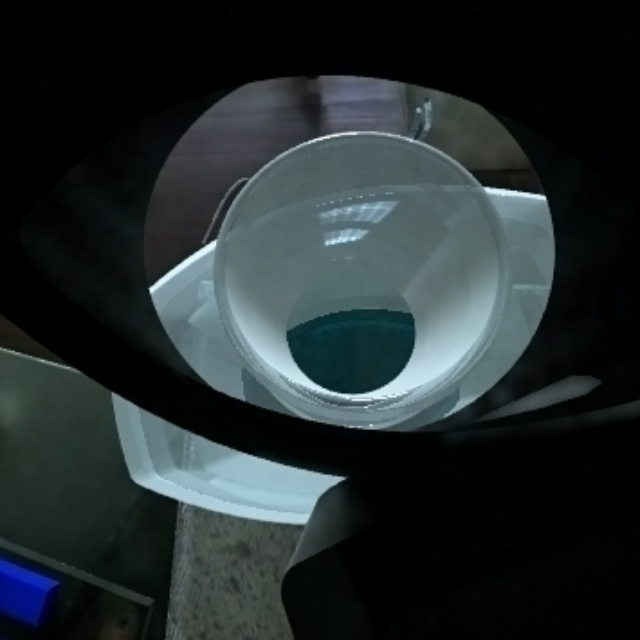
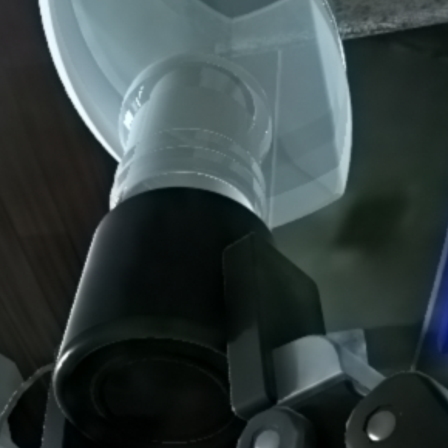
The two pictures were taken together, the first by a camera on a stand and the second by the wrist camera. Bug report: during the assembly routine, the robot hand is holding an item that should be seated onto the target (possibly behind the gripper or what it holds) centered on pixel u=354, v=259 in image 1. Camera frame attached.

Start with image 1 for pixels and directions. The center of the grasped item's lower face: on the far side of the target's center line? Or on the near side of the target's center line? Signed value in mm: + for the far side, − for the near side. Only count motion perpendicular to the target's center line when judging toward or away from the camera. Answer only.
0
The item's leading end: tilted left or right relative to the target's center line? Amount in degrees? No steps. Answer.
left, 4°
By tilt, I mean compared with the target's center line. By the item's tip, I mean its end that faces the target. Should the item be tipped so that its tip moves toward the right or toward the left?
Its tip should move toward the right.
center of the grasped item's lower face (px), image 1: (338, 229)
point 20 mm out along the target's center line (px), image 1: (359, 177)
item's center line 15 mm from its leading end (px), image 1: (352, 145)
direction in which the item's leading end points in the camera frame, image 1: [0.10, 0.26, 0.96]
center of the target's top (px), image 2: (186, 227)
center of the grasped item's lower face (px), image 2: (185, 261)
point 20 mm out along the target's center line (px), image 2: (180, 291)
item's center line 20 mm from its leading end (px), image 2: (175, 325)
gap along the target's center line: 9 mm
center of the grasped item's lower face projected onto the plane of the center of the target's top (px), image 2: (187, 232)
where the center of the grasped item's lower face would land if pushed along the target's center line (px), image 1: (340, 259)
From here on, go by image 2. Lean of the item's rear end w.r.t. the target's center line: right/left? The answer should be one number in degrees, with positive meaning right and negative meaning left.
-2
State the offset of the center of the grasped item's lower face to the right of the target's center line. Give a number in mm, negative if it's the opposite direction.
0
